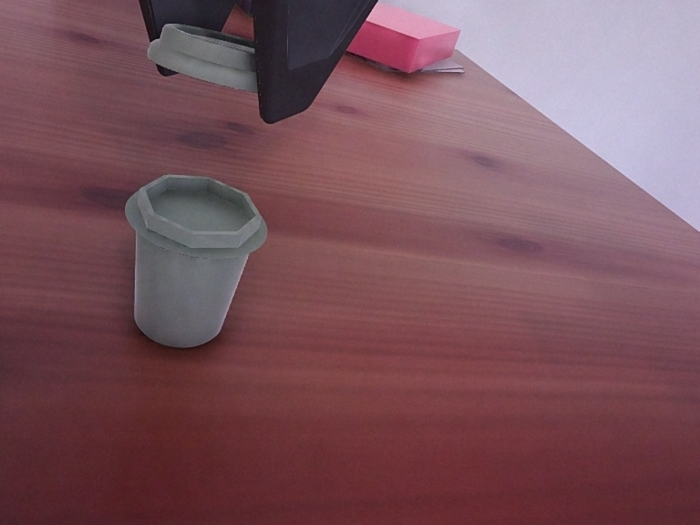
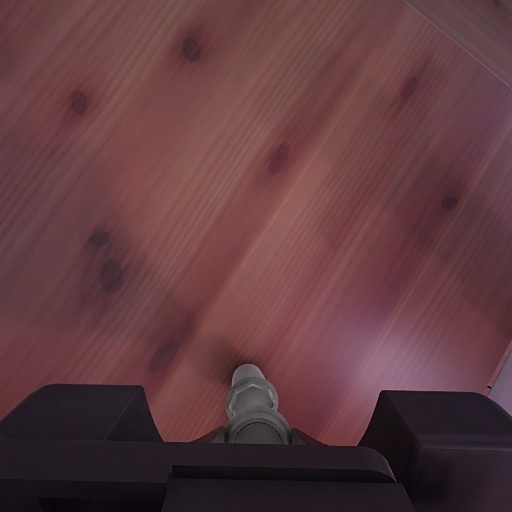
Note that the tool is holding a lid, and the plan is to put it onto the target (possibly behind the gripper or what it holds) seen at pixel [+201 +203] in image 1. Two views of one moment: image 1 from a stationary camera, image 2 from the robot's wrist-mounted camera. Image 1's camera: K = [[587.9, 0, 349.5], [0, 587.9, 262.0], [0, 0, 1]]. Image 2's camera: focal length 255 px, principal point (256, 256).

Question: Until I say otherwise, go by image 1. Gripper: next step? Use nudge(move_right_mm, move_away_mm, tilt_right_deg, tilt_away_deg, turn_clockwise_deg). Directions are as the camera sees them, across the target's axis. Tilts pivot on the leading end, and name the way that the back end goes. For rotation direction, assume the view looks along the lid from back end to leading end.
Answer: nudge(-0.6, -2.2, 1, -9, 0)
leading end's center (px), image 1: (230, 75)
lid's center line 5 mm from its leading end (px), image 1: (234, 52)
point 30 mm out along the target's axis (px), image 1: (224, 89)
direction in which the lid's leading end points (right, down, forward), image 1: [-0.25, 0.89, 0.38]
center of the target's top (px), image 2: (253, 407)
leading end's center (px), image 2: (258, 440)
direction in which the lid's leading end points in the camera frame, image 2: [0.01, 0.08, 1.00]
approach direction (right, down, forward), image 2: [-0.13, -0.01, 0.99]
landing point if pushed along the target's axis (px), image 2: (251, 404)
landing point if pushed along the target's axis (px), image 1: (205, 199)
